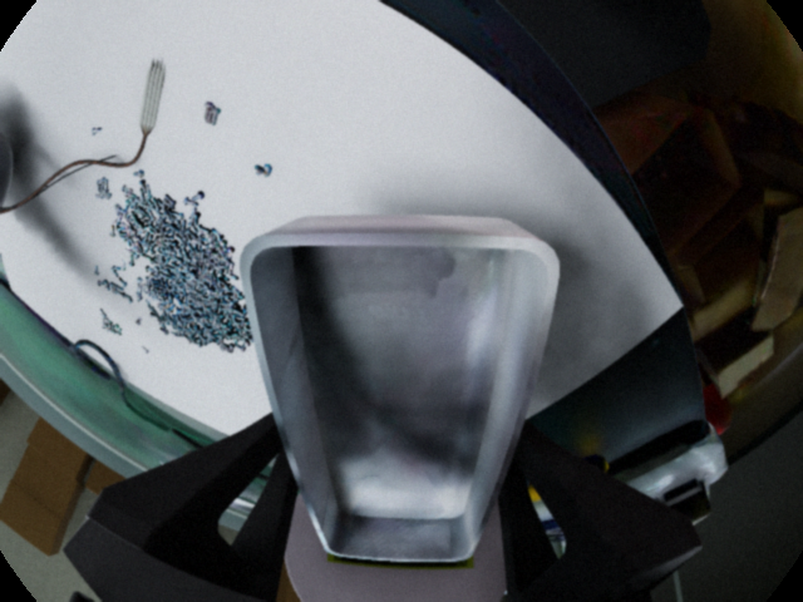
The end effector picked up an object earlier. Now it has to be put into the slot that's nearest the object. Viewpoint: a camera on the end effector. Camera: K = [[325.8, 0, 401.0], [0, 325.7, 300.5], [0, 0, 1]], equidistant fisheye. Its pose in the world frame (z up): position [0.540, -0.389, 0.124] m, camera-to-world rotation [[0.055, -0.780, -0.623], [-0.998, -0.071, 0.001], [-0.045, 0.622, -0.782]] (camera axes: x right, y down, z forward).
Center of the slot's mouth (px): (402, 541)
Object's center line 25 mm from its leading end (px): (399, 514)
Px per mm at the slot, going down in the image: 1.8
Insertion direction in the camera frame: [-0.05, 0.78, 0.62]
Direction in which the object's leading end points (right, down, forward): [0.00, 0.92, 0.39]
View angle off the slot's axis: 10 degrees
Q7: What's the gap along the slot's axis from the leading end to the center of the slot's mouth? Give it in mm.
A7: Hard to tell from nearly end-on: about 7 to 26 mm. A side view would settle it.
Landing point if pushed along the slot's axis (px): (398, 541)
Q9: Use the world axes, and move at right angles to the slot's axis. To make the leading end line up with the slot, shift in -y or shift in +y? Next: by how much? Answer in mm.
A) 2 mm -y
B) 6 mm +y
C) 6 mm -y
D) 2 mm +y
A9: A
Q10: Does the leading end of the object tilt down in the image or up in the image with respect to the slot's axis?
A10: Down
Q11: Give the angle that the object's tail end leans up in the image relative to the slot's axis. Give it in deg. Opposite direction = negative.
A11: 16
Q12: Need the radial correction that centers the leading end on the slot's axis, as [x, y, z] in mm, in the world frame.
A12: [0.0, -2.0, 0.0]
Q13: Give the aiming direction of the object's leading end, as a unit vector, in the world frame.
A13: [-0.96, -0.06, 0.27]
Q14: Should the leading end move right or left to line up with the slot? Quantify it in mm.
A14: 2 mm right
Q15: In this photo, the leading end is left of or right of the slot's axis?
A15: Left
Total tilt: 16 degrees
